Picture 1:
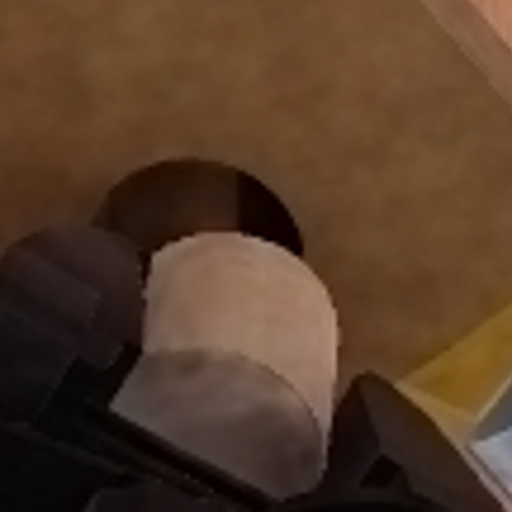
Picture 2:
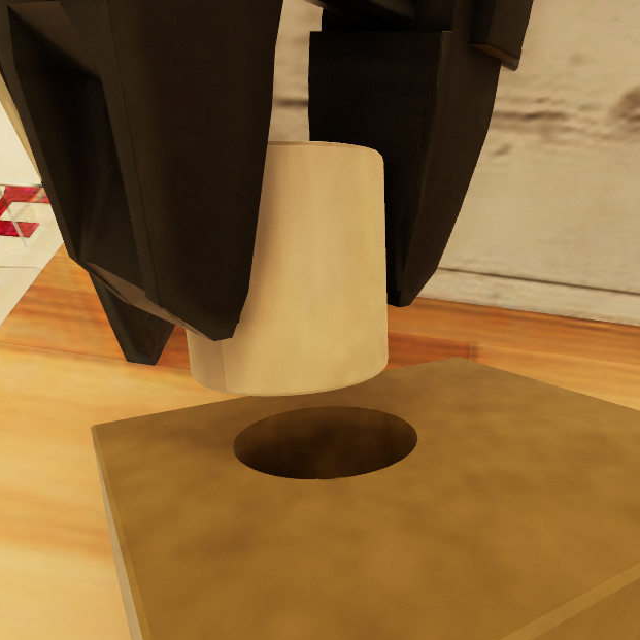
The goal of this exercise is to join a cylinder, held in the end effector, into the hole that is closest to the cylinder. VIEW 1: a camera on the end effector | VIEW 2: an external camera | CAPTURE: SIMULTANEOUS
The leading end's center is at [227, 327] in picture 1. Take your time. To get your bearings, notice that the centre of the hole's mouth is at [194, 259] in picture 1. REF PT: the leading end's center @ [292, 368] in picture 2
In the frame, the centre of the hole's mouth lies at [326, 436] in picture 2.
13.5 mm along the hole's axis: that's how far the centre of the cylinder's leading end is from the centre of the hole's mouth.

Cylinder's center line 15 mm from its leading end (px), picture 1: [214, 386]
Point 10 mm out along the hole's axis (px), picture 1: [184, 291]
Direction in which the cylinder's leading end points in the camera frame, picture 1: [0.12, -0.21, 0.97]
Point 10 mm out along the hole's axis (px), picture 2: [323, 379]
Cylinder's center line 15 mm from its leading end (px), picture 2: [284, 268]
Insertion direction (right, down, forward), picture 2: [0.03, 0.96, 0.27]
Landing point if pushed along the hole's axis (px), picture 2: [297, 451]
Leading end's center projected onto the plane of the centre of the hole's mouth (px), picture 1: [238, 281]
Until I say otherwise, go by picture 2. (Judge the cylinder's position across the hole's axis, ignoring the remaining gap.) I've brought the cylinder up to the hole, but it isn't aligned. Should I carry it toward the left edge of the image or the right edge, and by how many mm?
The right edge, 4.8 mm
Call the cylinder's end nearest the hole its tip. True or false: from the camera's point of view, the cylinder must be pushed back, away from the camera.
True
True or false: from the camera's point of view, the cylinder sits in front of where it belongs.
True
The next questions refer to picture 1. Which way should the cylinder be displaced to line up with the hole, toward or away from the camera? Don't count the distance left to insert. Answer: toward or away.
toward
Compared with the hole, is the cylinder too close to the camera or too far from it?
Too far
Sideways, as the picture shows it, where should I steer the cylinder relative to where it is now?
Further left
